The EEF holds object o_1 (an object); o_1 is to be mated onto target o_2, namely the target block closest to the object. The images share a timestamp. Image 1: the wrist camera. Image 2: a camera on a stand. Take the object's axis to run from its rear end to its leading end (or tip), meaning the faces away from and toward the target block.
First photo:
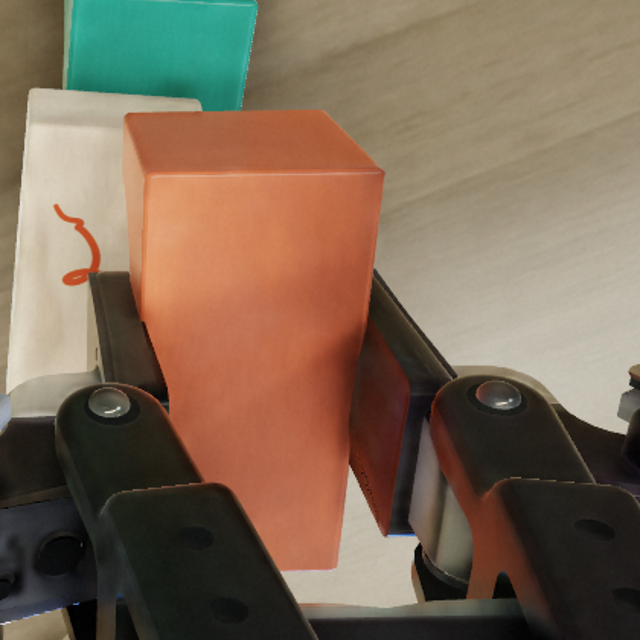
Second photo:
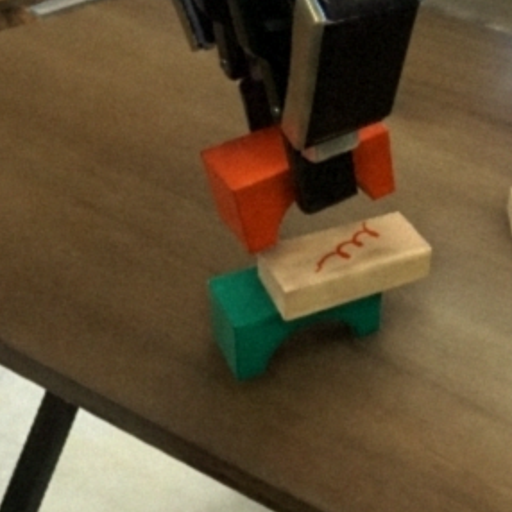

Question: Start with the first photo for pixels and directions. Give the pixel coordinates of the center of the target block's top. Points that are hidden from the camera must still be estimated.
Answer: [100, 293]
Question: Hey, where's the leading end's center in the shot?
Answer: [213, 298]
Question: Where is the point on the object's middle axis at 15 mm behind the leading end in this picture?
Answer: [230, 339]
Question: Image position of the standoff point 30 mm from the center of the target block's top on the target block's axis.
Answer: [110, 404]
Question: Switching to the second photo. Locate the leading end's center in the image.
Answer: [309, 203]
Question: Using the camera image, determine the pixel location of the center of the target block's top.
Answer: [347, 247]
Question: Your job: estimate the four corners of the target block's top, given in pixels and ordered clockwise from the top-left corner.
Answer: [255, 245], [399, 210], [433, 248], [284, 292]
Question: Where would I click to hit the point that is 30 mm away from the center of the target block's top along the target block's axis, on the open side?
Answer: [349, 182]
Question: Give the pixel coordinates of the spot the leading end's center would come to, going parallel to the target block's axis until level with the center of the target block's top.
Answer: [309, 229]
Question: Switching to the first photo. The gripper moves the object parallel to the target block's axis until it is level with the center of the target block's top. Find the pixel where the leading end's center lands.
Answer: [202, 255]
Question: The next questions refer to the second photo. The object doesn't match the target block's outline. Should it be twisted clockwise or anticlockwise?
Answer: clockwise
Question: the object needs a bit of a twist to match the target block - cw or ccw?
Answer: cw
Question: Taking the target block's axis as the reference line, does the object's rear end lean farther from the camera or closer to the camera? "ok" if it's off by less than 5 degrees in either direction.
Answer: ok
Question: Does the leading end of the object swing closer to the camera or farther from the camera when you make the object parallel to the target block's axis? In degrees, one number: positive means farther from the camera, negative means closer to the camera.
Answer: -4
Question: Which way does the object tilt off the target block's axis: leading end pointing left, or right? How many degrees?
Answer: 9 degrees right
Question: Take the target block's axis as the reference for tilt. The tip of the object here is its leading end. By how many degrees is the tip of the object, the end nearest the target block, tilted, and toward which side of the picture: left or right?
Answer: 9° to the right
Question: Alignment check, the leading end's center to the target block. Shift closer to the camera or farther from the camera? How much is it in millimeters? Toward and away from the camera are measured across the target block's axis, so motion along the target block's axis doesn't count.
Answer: 11.2 mm closer
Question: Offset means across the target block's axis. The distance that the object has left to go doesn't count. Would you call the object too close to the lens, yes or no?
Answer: No
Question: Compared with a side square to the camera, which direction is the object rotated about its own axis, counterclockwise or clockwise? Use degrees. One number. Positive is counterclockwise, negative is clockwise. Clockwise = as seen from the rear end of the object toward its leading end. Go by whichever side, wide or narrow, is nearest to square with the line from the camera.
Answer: 20
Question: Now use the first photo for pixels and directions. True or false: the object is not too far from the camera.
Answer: True
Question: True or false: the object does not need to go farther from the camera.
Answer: False
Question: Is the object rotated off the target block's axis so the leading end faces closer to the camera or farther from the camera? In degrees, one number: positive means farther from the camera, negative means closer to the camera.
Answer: 9
